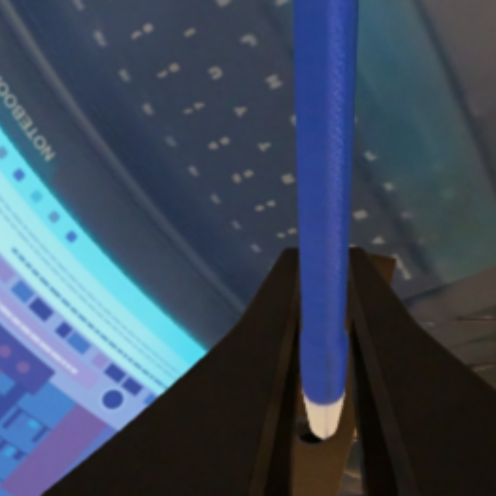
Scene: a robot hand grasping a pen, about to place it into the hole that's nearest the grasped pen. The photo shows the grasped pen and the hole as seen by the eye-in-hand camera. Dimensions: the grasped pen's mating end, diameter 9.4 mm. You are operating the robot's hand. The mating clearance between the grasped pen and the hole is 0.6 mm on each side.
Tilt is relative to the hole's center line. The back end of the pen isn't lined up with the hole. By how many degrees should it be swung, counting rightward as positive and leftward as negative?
+4°
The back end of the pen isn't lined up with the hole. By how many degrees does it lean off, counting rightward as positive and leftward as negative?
-4°
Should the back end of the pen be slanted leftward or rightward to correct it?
It should be slanted rightward.
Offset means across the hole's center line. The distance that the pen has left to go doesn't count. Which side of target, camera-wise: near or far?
Near.
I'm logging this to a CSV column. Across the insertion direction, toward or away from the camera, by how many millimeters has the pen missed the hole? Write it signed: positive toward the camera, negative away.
1.4
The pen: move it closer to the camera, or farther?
Farther
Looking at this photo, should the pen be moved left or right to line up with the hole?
It should be moved left.
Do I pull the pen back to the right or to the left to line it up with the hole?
left
